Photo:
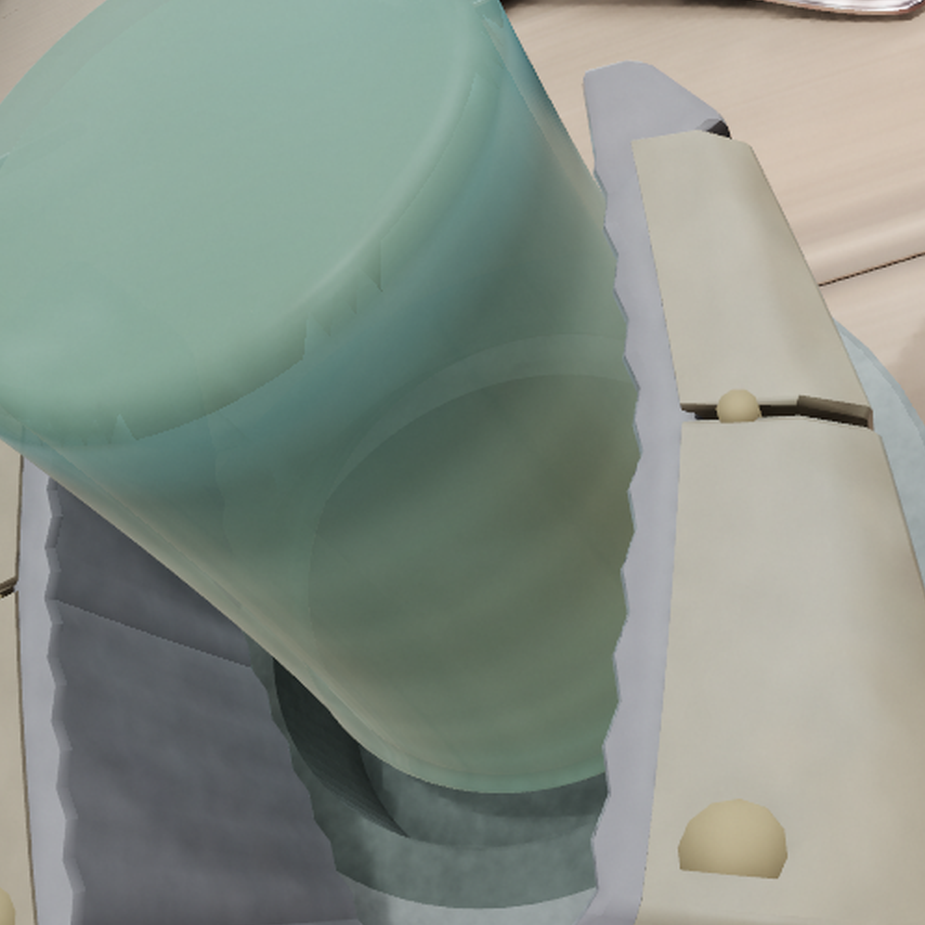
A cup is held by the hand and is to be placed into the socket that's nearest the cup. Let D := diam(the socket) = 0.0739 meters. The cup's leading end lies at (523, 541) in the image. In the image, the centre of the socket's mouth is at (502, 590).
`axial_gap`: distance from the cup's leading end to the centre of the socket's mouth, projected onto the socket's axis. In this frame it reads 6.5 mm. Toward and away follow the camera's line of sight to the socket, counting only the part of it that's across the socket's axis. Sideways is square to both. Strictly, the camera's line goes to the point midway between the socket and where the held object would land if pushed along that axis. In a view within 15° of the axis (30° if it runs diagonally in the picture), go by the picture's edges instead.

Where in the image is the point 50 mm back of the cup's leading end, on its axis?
(357, 348)
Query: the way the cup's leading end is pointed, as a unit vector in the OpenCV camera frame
[0.43, 0.57, 0.70]
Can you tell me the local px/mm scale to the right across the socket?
7.2
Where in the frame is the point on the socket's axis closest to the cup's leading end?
(485, 570)
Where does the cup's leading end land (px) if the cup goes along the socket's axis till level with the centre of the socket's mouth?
(538, 562)
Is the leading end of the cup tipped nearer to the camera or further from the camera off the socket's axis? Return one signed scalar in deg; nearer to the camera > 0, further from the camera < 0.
-5
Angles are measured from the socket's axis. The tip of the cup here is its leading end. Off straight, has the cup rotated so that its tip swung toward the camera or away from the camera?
Away from the camera
